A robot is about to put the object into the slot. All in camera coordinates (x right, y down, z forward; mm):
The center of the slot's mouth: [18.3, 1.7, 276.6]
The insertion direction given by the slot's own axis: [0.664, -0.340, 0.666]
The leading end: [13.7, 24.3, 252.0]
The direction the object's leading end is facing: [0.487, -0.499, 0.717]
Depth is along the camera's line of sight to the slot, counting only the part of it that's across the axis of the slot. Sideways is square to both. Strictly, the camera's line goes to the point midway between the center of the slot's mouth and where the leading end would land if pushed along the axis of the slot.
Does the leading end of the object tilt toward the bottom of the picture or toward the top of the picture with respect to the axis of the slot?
Up
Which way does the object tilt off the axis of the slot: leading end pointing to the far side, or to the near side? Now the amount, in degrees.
Far side, 4°
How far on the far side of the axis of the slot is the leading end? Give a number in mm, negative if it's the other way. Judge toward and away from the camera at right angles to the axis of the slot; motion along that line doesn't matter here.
-7.0
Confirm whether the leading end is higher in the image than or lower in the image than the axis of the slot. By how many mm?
Lower, 18.7 mm
